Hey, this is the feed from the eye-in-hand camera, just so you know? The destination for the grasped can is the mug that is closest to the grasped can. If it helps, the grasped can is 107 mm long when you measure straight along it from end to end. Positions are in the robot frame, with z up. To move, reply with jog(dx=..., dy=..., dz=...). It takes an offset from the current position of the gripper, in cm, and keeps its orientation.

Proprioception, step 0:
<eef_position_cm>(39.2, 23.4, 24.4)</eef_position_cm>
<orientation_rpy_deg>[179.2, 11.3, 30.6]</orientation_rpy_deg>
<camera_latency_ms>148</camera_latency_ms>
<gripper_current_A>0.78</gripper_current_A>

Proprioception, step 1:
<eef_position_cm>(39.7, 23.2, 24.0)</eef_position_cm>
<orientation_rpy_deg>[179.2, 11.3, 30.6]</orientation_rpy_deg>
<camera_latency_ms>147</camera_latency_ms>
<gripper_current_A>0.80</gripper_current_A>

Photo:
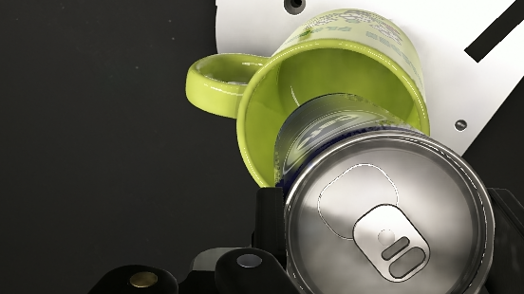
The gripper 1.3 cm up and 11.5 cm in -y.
jog(dx=0.0, dy=-11.5, dz=1.3)
